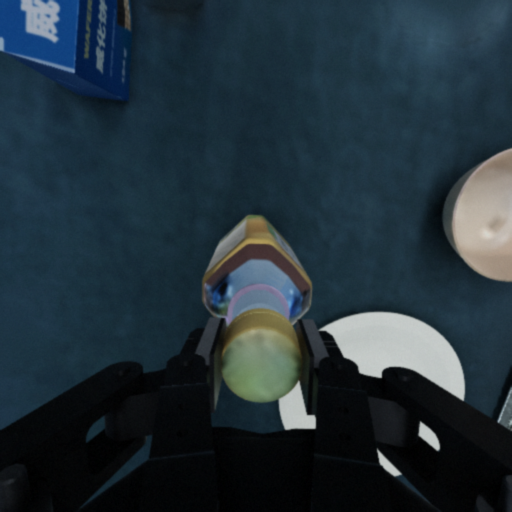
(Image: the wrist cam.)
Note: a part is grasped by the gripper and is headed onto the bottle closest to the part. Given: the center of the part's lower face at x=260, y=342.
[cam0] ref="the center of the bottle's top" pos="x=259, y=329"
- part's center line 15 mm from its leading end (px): x=260, y=359
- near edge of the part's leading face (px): x=258, y=307
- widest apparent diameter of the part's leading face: 73 px
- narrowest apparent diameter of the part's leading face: 68 px
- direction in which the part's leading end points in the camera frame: [0.00, -0.19, 0.98]
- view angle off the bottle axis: 24°
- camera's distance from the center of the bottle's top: 17.7 cm
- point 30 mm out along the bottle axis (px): x=260, y=359
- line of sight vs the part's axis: 25°
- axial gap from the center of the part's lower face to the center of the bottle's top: 19.2 mm
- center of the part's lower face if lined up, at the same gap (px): x=260, y=347
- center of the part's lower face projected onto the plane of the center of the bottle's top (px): x=259, y=325
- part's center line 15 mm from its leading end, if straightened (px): x=261, y=359
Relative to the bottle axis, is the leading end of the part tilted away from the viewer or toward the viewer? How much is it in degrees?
1° away
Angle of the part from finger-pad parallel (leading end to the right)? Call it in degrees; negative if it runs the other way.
-1
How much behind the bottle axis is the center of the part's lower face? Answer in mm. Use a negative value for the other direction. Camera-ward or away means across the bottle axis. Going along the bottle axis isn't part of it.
-2.1
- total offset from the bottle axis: 2.1 mm
